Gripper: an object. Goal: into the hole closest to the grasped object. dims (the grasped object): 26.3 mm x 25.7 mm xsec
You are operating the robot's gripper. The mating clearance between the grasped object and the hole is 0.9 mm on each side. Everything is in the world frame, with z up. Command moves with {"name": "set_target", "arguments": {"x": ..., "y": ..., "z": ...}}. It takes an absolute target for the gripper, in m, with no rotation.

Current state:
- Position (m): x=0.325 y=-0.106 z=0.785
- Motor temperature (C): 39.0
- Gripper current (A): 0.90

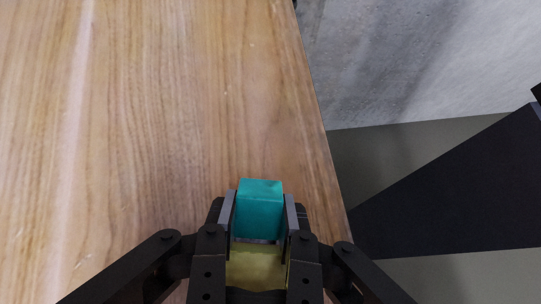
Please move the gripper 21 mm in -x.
{"name": "set_target", "arguments": {"x": 0.304, "y": -0.106, "z": 0.785}}
